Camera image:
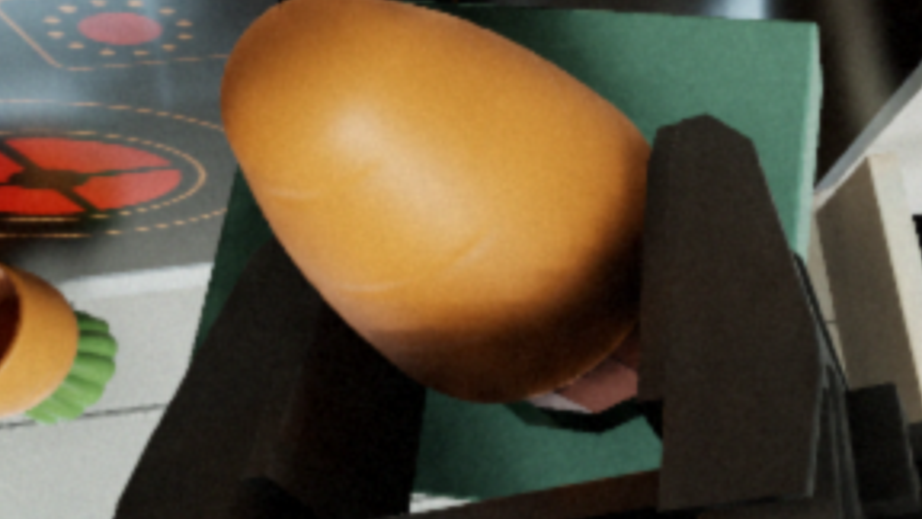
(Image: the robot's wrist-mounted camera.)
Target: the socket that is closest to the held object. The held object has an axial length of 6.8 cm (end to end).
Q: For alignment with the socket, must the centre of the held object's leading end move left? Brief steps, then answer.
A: Leading end at (589, 288), socket at (584, 285)
Gap along the axis ≈ 3.1 mm
Pushed straight in, it lands at (594, 292)
Its miss has a component of 10.5 px right
Scale that way ≈ 7.29 px/mm
Offset = 10.5 / 7.29 = 1.4 mm
=> yes
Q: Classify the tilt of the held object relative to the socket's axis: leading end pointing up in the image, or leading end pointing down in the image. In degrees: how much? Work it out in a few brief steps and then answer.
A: Leading end at (589, 288)
50 mm back along its center line: (391, 131)
If it were straight, that would be at (462, 201)
The difference has a component of 77.0 px up in the image
At about 10.71 px/mm, that's 77.0 / 10.71 = 7.2 mm
Its rear end leans asin(7.2 / 50) = 8° that way, so its leading end points down in the image
=> down, 8 degrees
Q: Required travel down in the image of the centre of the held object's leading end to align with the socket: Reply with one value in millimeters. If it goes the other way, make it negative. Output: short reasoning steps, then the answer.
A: Leading end at (589, 288), socket at (584, 285)
Gap along the axis ≈ 3.1 mm
Pushed straight in, it lands at (594, 292)
Its miss has a component of 6.9 px down in the image
Scale that way ≈ 7.49 px/mm
Offset = 6.9 / 7.49 = 0.9 mm
=> -0.9
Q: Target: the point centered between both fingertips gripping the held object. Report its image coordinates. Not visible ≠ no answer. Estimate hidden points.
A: (534, 225)
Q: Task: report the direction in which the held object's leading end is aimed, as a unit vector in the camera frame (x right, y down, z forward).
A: [0.31, 0.43, 0.85]
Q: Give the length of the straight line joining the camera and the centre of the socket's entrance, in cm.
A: 15.0 cm
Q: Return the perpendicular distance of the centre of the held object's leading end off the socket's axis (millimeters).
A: 1.7 mm
